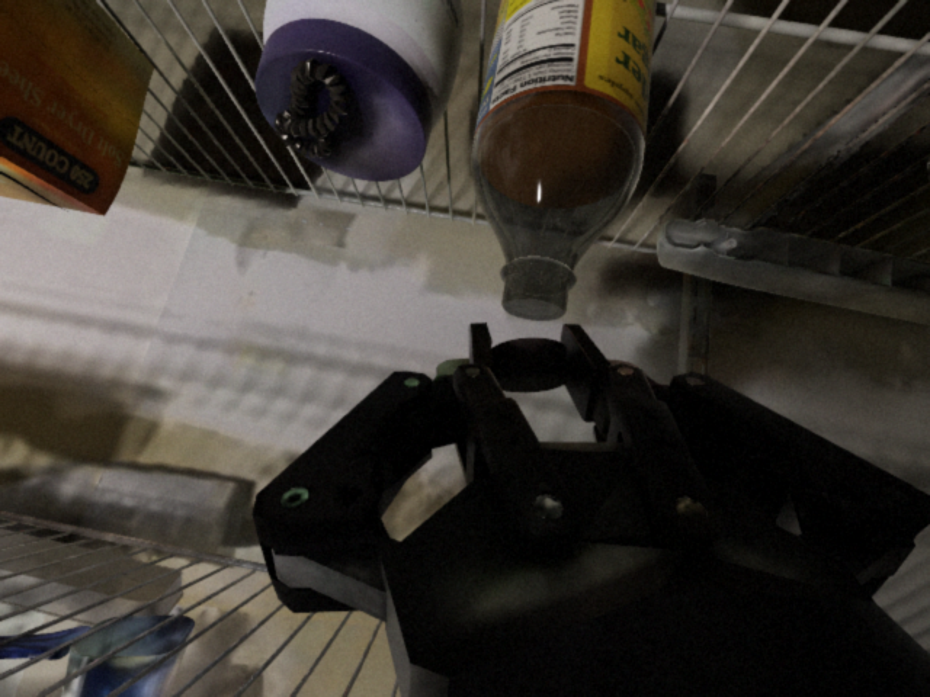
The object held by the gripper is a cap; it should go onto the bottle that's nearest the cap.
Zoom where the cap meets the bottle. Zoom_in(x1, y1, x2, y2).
zoom_in(460, 270, 610, 420)
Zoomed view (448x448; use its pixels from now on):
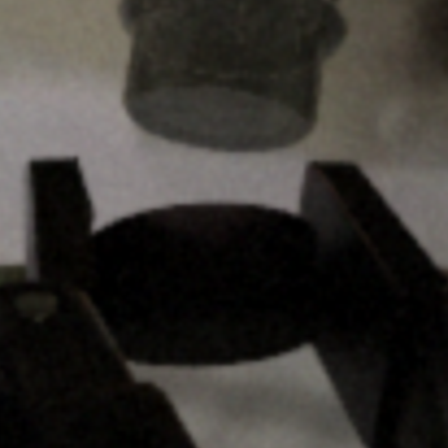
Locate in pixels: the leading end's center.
(199, 245)
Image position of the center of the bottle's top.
(215, 122)
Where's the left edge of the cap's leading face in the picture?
(83, 249)
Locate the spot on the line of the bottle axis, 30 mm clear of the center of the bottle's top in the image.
(179, 351)
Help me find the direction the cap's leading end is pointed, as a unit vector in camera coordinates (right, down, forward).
[-0.01, -0.93, 0.36]
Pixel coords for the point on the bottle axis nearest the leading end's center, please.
(198, 229)
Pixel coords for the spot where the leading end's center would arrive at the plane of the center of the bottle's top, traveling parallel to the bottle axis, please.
(215, 142)
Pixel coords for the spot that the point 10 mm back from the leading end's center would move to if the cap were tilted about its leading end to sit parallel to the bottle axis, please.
(187, 319)
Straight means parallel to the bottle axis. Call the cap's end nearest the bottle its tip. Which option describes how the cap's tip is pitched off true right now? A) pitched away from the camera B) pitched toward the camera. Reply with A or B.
A
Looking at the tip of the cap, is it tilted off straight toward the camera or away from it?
Away
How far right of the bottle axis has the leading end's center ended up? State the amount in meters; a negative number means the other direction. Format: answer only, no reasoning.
0.0004
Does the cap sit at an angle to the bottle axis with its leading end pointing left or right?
left
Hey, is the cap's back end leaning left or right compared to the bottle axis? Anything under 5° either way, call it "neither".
right
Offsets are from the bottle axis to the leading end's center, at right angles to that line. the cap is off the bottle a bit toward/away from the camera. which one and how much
away, 7.4 mm
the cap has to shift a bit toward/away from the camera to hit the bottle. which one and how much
toward, 7.4 mm
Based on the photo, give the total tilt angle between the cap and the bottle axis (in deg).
13°
